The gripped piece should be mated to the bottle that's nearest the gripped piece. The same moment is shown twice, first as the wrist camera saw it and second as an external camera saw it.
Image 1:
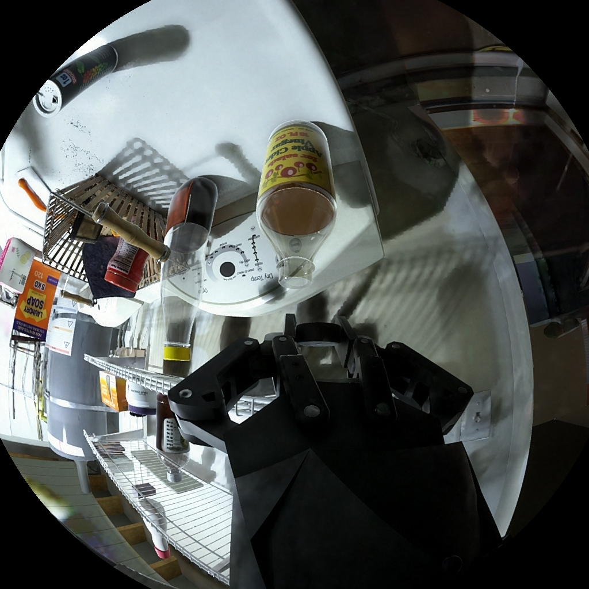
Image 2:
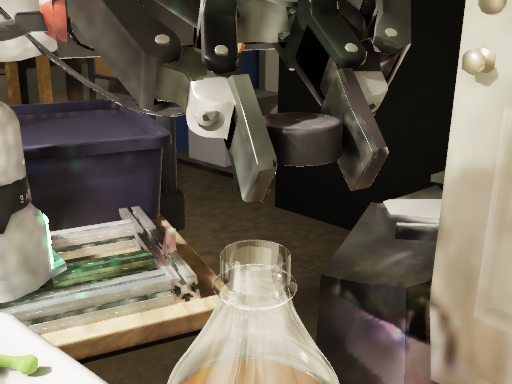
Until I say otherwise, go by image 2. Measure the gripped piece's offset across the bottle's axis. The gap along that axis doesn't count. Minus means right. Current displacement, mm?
-13 mm
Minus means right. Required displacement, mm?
13 mm
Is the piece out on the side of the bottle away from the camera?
Yes
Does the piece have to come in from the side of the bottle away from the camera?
Yes
